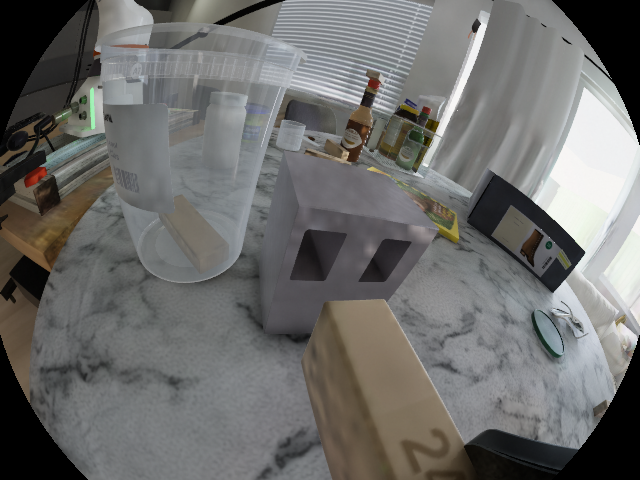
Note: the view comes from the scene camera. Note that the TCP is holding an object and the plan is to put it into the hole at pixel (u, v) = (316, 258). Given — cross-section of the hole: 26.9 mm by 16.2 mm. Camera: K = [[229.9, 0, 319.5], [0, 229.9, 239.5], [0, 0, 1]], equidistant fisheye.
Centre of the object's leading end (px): (338, 333)
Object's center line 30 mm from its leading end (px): (382, 456)
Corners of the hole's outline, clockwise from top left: (306, 228), (347, 233), (325, 281), (289, 279)
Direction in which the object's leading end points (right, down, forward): [-0.23, -0.54, 0.81]
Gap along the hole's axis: 39.0 mm
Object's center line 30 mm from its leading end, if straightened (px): (377, 456)
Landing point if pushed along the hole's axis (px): (307, 231)
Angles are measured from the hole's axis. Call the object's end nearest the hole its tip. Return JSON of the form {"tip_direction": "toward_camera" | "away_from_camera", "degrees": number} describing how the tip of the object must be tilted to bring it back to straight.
{"tip_direction": "toward_camera", "degrees": 7}
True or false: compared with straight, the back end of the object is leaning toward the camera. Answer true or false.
true
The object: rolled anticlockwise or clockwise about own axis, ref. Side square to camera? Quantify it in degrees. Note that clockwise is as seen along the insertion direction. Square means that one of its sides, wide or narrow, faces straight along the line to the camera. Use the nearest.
Clockwise, 28°
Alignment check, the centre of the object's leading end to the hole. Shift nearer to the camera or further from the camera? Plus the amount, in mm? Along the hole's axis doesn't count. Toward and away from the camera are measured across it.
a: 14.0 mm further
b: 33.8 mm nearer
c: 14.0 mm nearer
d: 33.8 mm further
a
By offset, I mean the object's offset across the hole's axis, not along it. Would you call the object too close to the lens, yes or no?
Yes
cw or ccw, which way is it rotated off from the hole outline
ccw
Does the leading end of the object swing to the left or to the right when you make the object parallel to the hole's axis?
Right
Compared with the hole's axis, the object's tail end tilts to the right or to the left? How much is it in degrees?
Right, 2°
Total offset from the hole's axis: 14.0 mm
